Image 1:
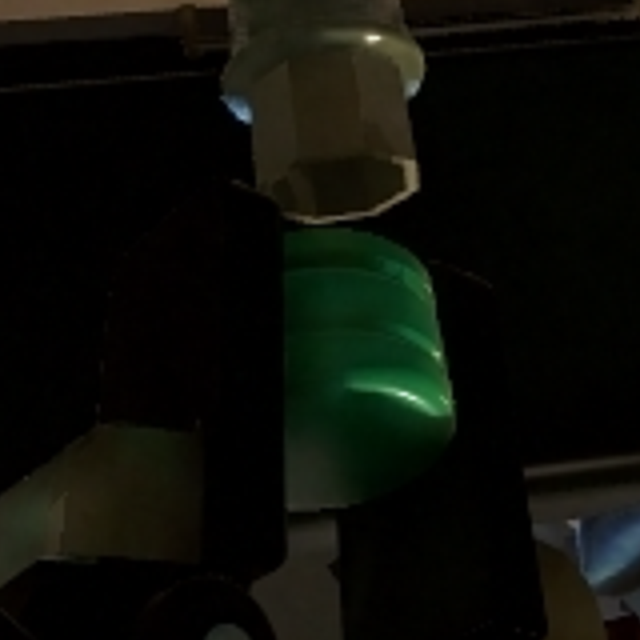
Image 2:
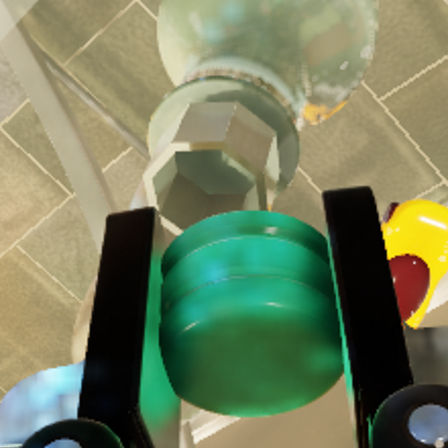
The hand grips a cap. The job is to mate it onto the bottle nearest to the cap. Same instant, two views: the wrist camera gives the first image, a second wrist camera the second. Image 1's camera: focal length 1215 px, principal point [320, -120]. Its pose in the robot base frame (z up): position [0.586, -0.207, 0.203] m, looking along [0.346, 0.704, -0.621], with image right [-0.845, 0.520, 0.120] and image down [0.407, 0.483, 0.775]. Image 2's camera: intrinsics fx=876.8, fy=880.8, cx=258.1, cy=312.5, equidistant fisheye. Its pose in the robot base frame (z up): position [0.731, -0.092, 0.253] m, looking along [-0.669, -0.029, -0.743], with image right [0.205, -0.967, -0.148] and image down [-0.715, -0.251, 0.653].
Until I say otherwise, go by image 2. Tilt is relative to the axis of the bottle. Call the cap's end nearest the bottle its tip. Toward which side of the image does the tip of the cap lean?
Left
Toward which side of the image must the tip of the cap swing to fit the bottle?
Right
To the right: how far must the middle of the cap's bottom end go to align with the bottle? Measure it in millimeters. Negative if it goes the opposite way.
-10
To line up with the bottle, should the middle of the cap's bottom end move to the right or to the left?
Left
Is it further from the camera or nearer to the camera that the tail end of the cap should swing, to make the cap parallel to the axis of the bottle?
Nearer
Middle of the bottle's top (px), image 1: [338, 188]
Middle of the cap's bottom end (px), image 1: [312, 300]
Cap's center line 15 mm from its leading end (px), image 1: [326, 434]
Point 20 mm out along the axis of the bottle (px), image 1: [361, 354]
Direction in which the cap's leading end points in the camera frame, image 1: [-0.10, -0.61, 0.79]
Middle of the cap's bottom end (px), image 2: [248, 274]
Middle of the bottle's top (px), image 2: [205, 195]
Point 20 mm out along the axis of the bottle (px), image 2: [178, 274]
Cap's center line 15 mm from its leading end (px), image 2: [252, 358]
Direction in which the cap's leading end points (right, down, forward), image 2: [-0.04, -0.77, 0.64]
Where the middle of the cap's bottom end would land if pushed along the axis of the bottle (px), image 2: [265, 210]
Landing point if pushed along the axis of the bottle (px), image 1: [296, 163]
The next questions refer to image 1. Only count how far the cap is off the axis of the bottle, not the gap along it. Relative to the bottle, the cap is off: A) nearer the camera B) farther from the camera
A
